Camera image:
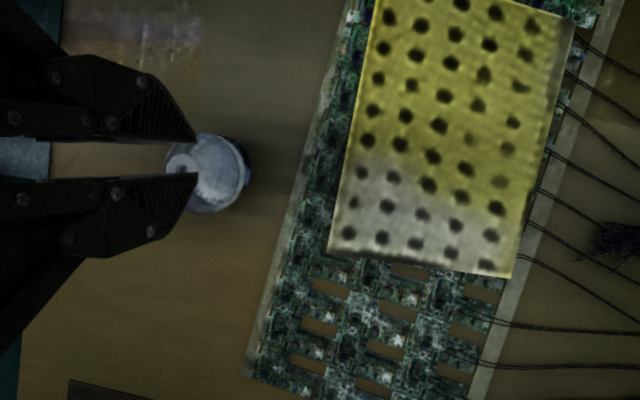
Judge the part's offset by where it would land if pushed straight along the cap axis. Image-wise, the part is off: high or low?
High
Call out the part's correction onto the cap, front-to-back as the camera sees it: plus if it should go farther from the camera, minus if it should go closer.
+7.5 mm
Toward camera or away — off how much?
7.5 mm toward the camera.
